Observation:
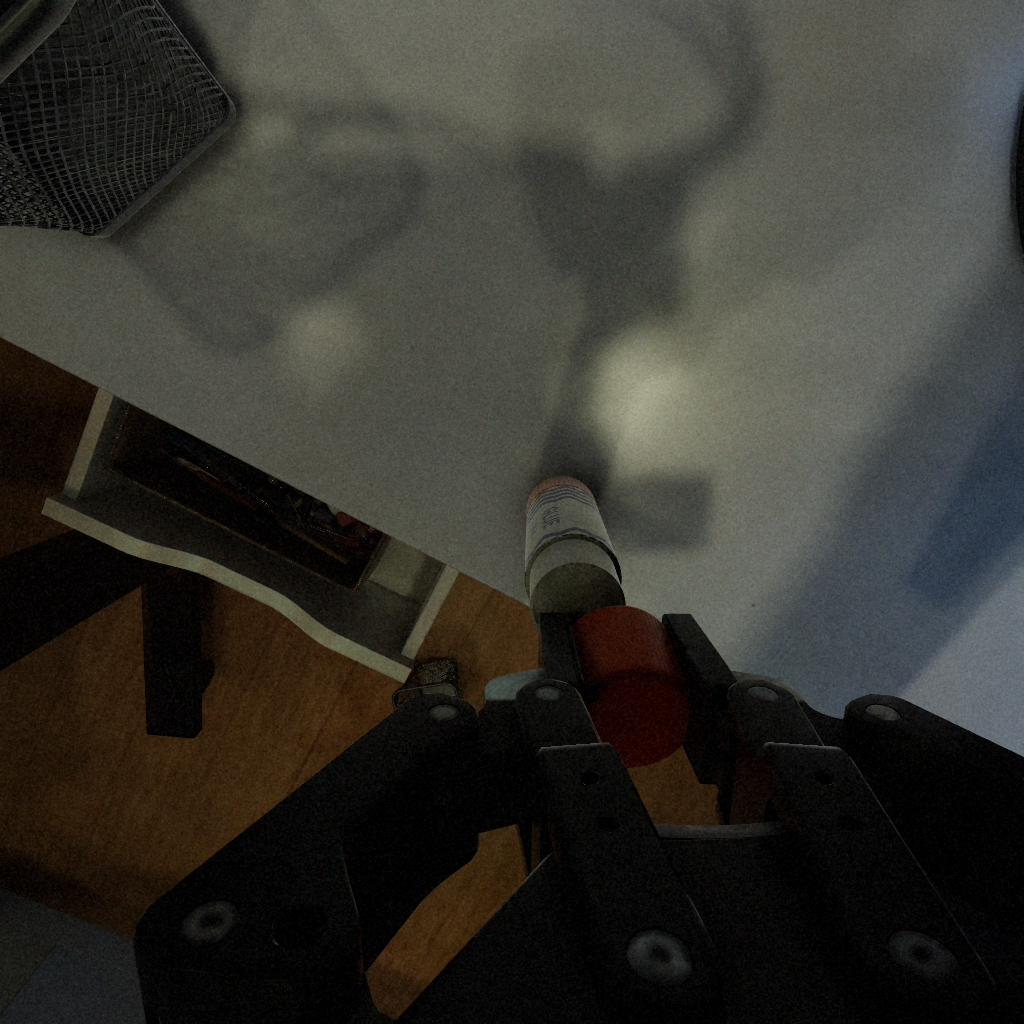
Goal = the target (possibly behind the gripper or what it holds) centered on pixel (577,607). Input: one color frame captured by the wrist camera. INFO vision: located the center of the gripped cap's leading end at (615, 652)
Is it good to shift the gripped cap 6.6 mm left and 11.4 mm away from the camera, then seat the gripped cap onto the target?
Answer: No. That move goes the wrong way. Swing the gripped cap's rear end 10° towards the camera, pivoting on its leading end. Shift the gripped cap 6.6 mm left and 11.4 mm towards the camera. Then push it straight on.

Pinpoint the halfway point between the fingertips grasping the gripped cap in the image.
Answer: (613, 652)

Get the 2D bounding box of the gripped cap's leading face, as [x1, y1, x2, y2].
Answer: [559, 605, 671, 697]

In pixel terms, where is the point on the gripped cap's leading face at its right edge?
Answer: (670, 641)

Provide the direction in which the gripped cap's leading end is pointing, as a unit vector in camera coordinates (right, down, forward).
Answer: [-0.02, -0.41, 0.91]

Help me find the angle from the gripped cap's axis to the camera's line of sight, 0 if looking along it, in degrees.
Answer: 37

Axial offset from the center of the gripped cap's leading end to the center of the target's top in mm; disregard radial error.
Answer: 4.6 mm

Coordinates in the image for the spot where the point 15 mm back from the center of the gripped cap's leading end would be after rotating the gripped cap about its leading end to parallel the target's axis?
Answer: (623, 683)

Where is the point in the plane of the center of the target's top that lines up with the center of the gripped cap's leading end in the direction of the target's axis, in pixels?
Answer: (612, 644)
